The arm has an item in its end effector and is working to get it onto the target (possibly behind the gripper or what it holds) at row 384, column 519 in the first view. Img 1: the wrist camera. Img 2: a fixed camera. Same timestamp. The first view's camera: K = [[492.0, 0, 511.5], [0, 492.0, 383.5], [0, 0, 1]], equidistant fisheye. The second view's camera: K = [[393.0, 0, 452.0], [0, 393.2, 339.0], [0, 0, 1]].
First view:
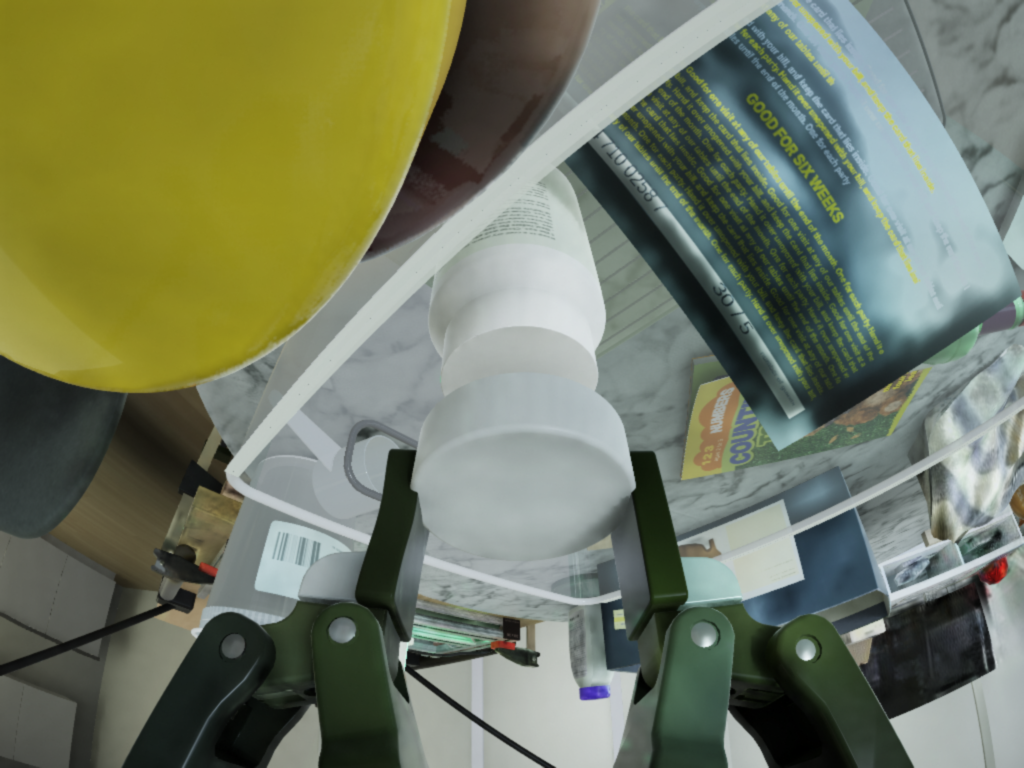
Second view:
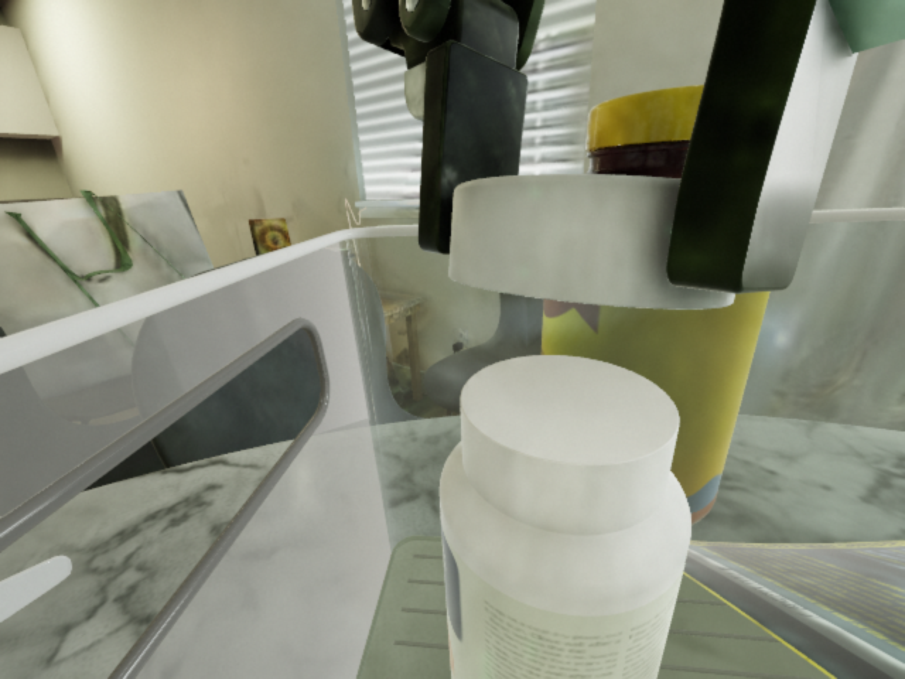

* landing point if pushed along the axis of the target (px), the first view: (519, 378)
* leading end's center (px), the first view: (522, 452)
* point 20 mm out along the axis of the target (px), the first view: (521, 449)
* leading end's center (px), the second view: (577, 285)
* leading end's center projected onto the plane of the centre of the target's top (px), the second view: (569, 392)
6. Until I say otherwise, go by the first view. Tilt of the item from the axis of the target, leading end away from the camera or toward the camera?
away
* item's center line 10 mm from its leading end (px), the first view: (522, 486)
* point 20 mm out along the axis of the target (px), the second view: (568, 299)
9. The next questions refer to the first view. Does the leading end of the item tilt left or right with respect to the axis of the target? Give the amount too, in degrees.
right, 1°
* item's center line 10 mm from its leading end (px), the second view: (585, 228)
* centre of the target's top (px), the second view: (562, 396)
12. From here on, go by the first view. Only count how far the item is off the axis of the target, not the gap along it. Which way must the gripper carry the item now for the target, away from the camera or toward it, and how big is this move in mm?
Away from the camera, 2.3 mm.
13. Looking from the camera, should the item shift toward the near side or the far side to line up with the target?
Far side
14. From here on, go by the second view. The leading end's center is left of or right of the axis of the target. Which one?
right
